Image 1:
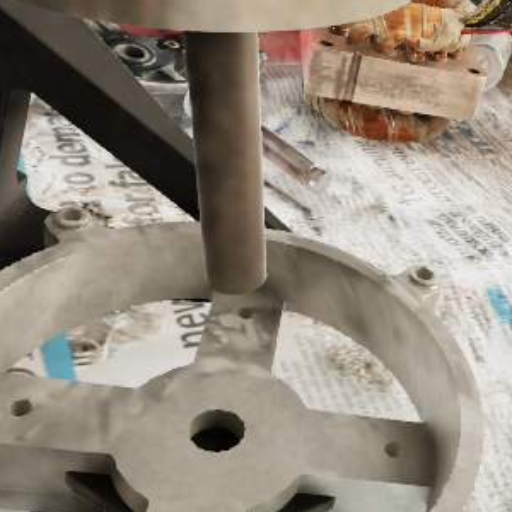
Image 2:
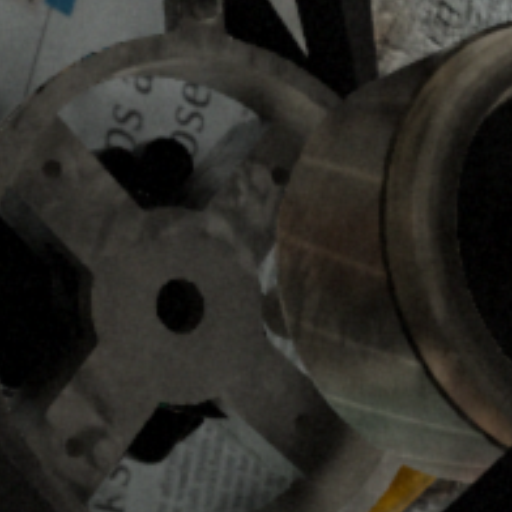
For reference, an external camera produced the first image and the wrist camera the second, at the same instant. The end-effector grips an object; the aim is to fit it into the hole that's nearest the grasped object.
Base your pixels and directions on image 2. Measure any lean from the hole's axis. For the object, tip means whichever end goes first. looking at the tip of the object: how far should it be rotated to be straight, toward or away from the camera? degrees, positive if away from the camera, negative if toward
-6.7°
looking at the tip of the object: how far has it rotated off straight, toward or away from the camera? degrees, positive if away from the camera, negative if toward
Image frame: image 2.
+6.7°
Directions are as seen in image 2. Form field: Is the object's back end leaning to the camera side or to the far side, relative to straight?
The back end leans 6.7° to the camera side.
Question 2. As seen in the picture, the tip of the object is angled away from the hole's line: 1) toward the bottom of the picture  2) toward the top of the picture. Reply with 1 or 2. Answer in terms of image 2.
1
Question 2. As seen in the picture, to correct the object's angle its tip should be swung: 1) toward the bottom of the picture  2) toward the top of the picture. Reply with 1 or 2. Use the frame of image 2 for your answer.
2
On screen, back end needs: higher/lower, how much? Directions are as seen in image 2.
Lower, 6.2°
